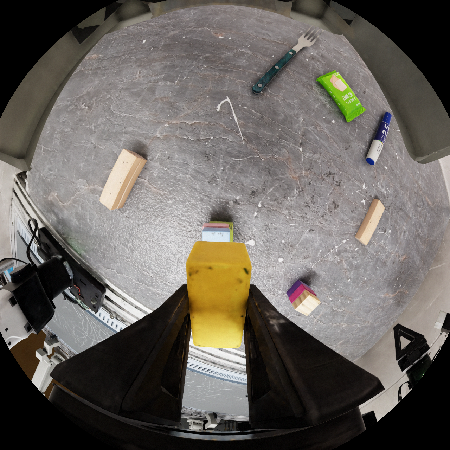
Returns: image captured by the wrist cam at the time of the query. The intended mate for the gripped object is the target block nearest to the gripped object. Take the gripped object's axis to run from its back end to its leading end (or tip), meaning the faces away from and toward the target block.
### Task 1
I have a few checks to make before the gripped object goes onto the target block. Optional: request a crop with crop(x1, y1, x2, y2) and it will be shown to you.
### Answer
crop(110, 150, 300, 340)
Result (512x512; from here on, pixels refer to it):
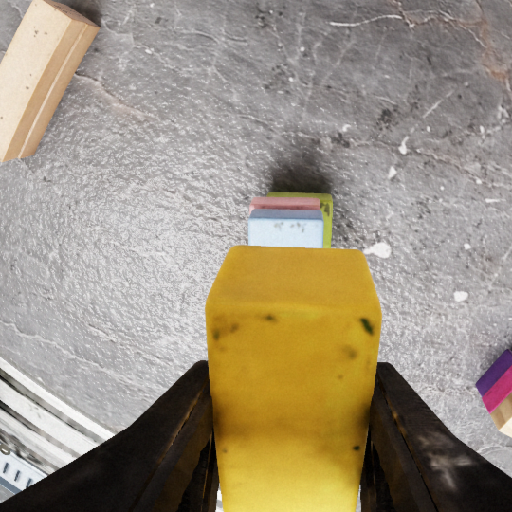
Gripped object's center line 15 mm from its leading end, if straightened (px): (292, 400)
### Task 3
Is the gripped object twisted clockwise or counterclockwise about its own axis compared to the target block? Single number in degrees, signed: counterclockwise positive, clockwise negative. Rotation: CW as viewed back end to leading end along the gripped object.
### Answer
-1
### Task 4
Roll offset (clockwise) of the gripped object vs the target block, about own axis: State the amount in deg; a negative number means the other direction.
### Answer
1
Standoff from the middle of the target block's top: 74 mm
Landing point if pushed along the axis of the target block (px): (298, 254)
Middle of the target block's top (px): (285, 292)
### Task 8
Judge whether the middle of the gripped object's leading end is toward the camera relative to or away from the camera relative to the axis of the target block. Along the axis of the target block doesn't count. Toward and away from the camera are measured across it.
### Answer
Toward
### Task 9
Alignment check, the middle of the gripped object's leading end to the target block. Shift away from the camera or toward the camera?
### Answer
Away
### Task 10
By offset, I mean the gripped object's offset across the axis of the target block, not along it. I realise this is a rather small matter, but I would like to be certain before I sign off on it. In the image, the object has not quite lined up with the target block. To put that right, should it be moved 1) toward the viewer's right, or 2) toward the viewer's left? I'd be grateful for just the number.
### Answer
2
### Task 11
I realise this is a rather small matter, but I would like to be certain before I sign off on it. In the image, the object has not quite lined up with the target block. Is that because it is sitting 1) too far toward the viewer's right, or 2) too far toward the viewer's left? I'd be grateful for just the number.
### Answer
1
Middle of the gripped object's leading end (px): (293, 361)
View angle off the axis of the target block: 25 degrees
